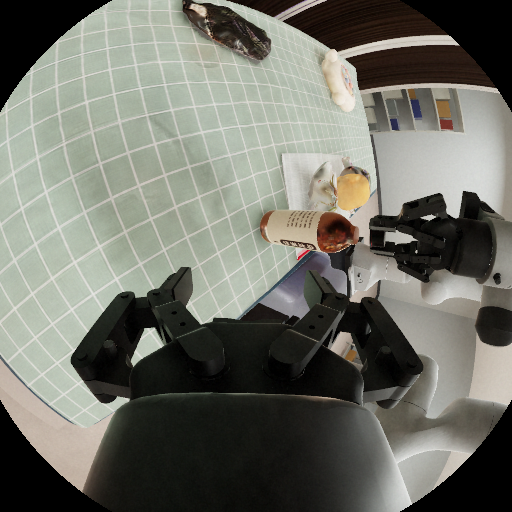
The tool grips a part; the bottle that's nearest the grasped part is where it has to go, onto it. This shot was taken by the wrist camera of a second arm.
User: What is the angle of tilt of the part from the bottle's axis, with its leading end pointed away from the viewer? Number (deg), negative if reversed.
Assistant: -7
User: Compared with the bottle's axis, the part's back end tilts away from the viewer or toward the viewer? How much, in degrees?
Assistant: 7° away
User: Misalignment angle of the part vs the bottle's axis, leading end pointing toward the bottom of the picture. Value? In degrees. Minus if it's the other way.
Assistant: 3
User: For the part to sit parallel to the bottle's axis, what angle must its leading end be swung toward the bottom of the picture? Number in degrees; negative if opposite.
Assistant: -3
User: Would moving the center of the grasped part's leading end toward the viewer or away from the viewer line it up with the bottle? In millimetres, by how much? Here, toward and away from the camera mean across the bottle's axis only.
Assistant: Unclear from this view: probably between 6.0 mm toward and 13.0 mm away. I'd look again from closer, or from another side.
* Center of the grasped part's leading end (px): (371, 235)
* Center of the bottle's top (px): (356, 235)
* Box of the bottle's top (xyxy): [353, 226, 359, 244]
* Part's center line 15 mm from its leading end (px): (381, 236)
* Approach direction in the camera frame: [-0.68, -0.16, 0.72]
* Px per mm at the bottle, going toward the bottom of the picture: 0.7
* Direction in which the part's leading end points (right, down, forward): [-0.76, -0.10, 0.64]
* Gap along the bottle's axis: 22.0 mm
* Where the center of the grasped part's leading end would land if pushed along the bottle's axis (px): (357, 233)
